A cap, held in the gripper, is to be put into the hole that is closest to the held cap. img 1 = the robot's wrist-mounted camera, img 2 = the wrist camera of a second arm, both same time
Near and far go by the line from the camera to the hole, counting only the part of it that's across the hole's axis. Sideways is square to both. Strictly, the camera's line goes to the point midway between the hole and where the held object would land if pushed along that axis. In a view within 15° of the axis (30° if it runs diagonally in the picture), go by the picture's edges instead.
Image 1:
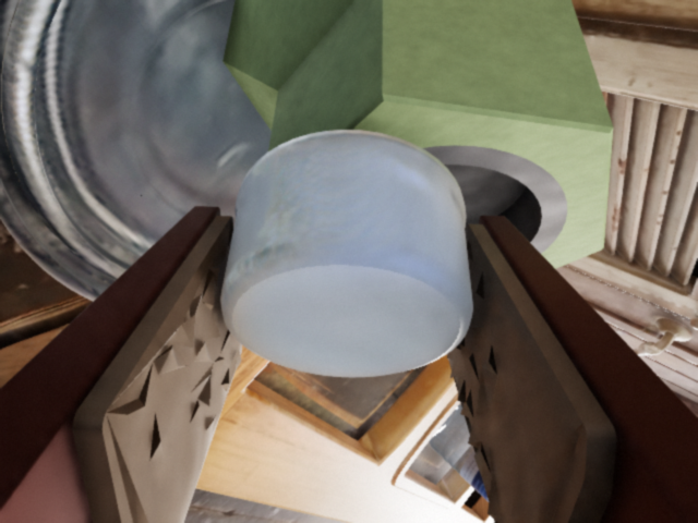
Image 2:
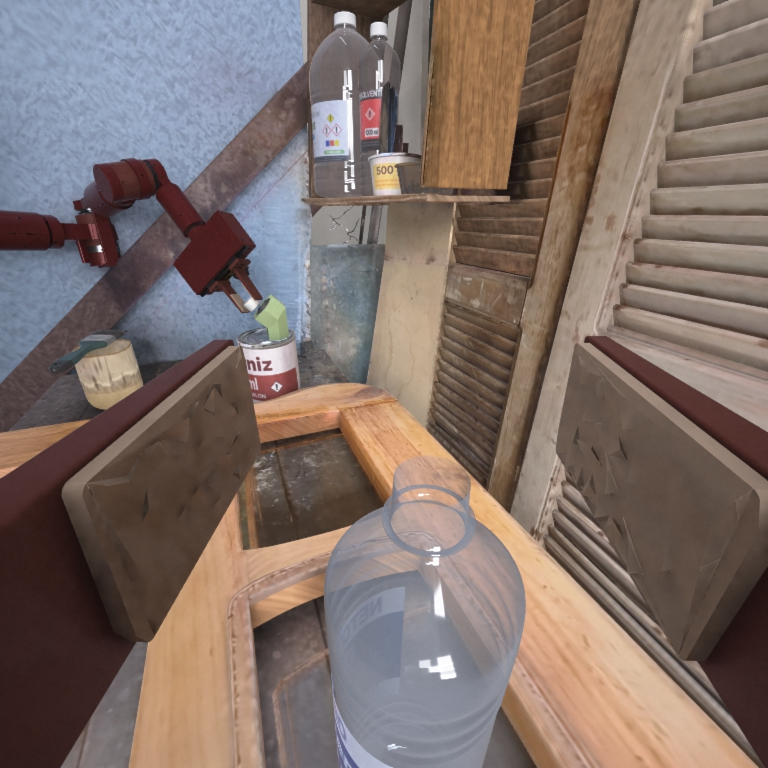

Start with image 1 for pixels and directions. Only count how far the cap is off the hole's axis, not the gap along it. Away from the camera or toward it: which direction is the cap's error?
Toward the camera.

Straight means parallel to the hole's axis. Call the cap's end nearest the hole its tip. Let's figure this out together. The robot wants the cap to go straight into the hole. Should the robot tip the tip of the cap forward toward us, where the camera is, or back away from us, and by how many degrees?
Forward toward us, 5.9 degrees.
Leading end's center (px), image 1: (350, 220)
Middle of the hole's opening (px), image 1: (438, 231)
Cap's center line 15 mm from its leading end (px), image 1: (346, 313)
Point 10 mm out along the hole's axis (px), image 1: (441, 283)
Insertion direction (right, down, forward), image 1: [0.04, -0.86, 0.51]
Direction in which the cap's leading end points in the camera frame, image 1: [0.03, -0.80, 0.60]
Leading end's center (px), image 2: (256, 305)
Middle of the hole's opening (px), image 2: (263, 306)
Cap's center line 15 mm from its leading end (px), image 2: (249, 300)
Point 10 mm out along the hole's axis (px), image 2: (258, 303)
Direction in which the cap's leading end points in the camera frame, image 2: [0.67, 0.59, 0.45]
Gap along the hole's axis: 7.2 mm
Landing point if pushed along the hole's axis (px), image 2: (259, 308)
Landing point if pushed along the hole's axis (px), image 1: (352, 180)
